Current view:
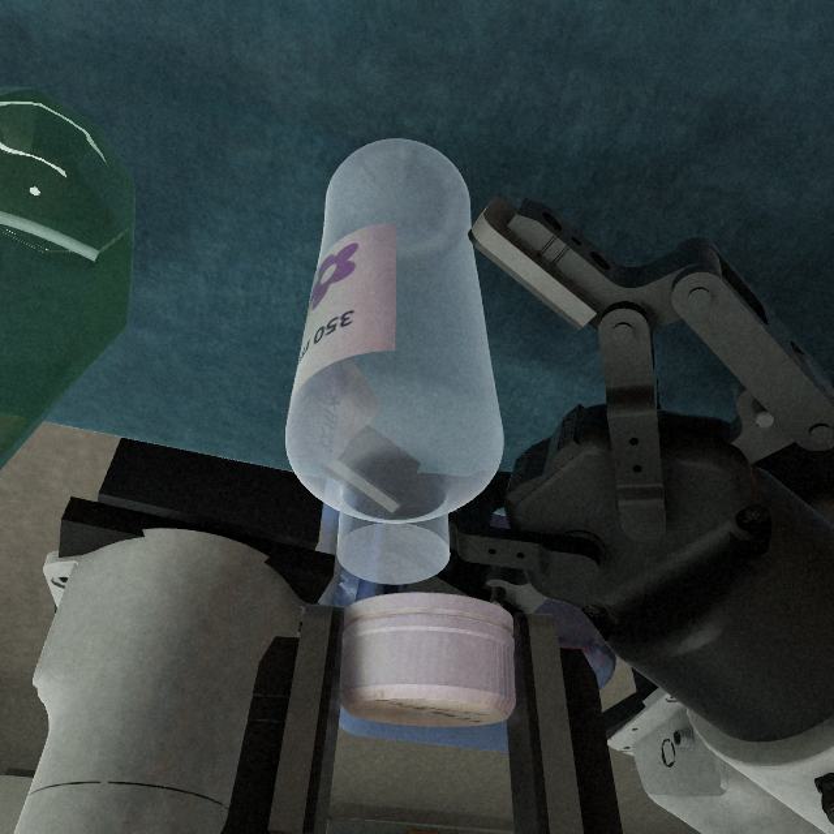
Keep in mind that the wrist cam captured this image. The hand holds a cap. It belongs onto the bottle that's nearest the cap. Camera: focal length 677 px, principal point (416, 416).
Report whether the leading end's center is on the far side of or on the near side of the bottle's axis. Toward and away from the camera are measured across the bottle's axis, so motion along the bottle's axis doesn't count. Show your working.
Leading end at (428, 618), bottle at (393, 555)
Gap along the axis ≈ 18.8 mm
Pushed straight on, it lands at (427, 537)
Its miss has a component of 18.0 px to the near side
Scale that way ≈ 2.55 px/mm
Offset = 18.0 / 2.55 = 7.1 mm
Answer: near side
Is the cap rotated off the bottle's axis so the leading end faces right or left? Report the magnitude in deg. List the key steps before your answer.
Leading end at (428, 618)
10 mm back along its center line: (426, 672)
If it were straight, that would be at (428, 669)
The difference has a component of 2.0 px left
At about 5.38 px/mm, that's 2.0 / 5.38 = 0.4 mm
Its rear end leans asin(0.4 / 10) = 2° that way, so its leading end points right
Answer: right, 2°
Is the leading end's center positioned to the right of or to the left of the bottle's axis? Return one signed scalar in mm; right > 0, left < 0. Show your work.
Leading end at (428, 618), bottle at (393, 555)
Gap along the axis ≈ 18.8 mm
Pushed straight on, it lands at (427, 537)
Its miss has a component of 33.8 px right
Scale that way ≈ 4.59 px/mm
Offset = 33.8 / 4.59 = 7.4 mm
Answer: 7.4
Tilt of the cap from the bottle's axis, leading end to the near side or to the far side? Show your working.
Leading end at (428, 618)
10 mm back along its center line: (426, 672)
If it were straight, that would be at (428, 669)
The difference has a component of 4.5 px to the far side
At about 2.29 px/mm, that's 4.5 / 2.29 = 2.0 mm
Its rear end leans asin(2.0 / 10) = 12° that way, so its leading end points to the near side
Answer: near side
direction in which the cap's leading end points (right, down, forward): [0.04, -0.84, 0.54]
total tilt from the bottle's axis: 12°
